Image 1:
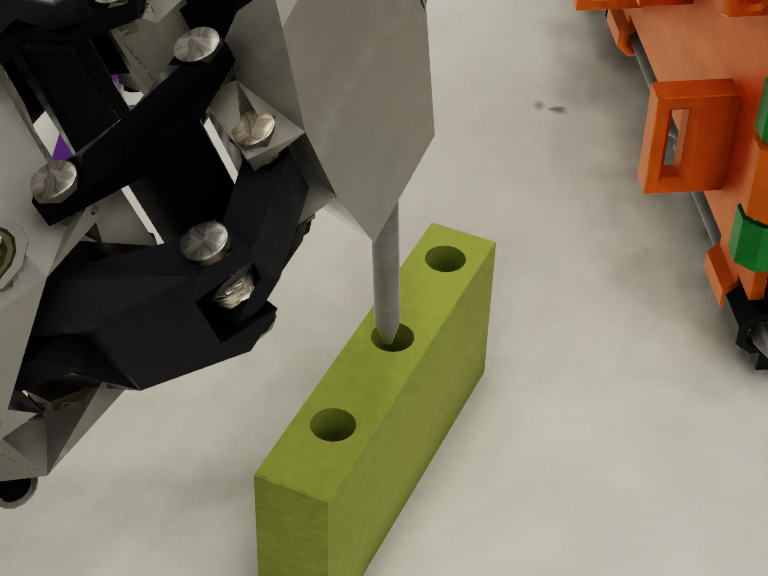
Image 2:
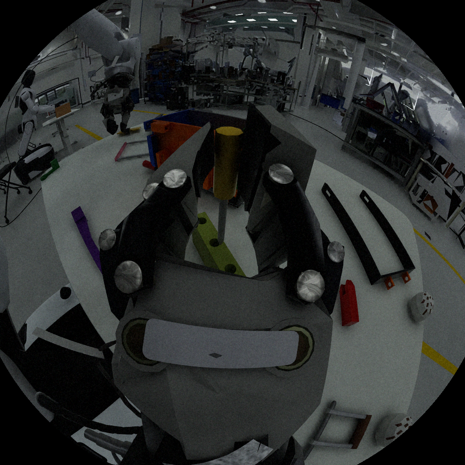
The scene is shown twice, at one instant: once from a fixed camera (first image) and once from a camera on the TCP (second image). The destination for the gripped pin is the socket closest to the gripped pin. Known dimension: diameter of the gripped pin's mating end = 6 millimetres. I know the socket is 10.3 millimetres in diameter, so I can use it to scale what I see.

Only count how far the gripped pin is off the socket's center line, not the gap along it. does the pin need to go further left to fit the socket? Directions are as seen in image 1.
no
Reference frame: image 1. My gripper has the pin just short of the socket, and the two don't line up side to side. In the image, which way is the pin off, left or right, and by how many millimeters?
Left, 1.0 mm
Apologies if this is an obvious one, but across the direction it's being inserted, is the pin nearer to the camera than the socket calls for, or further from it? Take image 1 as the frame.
nearer
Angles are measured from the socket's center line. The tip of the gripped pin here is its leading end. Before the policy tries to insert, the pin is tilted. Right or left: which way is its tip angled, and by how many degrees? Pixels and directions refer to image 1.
Right, 2 degrees
